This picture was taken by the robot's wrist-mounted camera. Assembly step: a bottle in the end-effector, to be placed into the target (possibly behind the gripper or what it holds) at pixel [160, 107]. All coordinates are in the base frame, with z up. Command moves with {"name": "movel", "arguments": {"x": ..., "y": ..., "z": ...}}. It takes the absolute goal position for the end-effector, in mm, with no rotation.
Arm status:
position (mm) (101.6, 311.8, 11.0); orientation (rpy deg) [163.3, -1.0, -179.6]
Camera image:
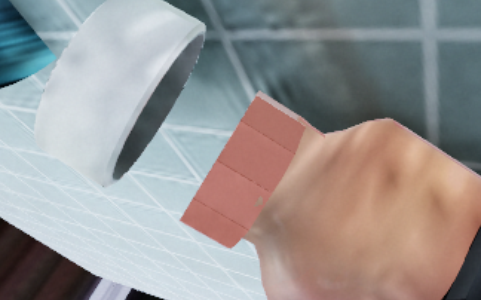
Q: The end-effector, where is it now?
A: (101.6, 311.8, 11.0)

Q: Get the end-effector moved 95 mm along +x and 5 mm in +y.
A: {"name": "movel", "arguments": {"x": 196.6, "y": 316.8, "z": 11.0}}
